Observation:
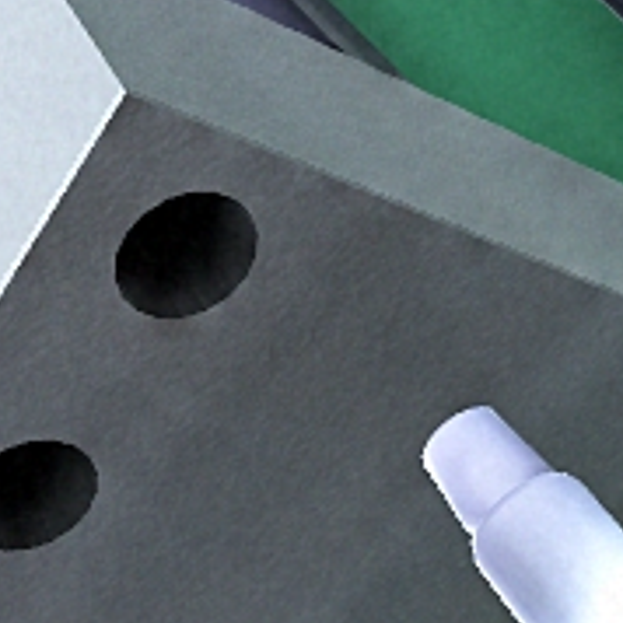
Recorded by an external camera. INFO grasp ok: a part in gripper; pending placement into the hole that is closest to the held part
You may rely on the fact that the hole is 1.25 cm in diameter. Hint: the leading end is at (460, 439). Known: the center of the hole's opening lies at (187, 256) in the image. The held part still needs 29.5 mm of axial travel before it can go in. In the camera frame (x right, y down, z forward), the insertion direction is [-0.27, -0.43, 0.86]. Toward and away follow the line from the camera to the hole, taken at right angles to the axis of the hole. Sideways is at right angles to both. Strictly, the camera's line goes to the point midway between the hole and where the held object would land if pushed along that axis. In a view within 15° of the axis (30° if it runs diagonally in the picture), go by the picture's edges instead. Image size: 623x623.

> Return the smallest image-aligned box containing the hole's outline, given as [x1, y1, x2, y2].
[115, 191, 256, 318]
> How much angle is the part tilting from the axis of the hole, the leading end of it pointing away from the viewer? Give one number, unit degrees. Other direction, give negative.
-10
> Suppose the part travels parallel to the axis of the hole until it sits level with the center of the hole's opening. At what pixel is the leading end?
(274, 192)
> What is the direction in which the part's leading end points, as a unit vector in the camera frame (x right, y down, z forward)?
[-0.39, -0.52, 0.76]
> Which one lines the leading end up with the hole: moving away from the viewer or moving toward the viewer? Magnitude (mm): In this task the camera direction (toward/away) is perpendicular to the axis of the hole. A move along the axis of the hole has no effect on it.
0.5 mm away
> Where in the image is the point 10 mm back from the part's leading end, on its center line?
(563, 565)
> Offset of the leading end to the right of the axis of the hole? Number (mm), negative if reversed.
8.8
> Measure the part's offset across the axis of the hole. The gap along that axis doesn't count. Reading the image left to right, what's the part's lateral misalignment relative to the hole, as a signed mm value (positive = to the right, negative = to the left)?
+8.8 mm
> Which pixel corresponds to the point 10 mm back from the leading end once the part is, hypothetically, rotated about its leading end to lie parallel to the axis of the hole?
(549, 556)
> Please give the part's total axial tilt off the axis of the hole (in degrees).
10
